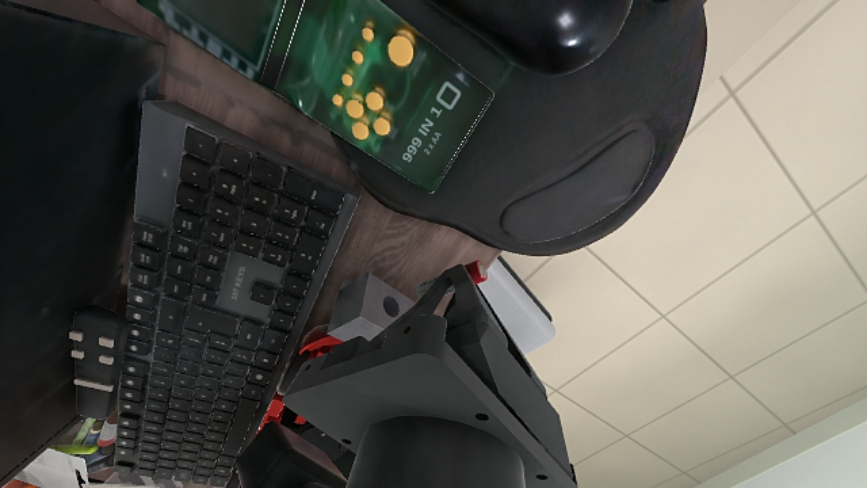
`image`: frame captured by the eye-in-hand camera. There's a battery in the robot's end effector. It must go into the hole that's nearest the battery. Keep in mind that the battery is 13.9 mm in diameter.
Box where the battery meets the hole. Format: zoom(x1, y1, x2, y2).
zoom(350, 200, 510, 360)
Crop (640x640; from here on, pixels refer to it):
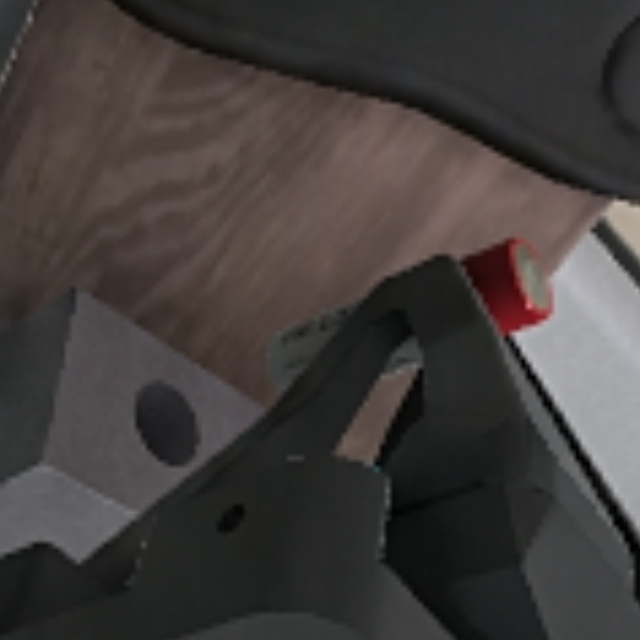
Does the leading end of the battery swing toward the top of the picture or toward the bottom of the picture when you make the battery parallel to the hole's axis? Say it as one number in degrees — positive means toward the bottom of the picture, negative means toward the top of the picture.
5
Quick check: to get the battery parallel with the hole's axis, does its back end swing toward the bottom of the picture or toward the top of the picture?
Up
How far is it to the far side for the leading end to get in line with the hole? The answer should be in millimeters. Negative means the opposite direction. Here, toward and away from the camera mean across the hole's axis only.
-8.0
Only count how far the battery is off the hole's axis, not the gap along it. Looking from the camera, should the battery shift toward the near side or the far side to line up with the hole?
Near side
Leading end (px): (289, 369)
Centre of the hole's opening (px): (167, 423)
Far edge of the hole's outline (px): (192, 410)
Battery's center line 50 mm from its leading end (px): (539, 274)
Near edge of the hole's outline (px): (140, 436)
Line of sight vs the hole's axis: 50°
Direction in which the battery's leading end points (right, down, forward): [-0.81, 0.38, 0.46]
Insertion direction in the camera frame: [-0.77, 0.46, 0.44]
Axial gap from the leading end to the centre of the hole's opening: 23.1 mm
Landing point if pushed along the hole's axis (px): (195, 416)
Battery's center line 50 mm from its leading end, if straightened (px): (528, 249)
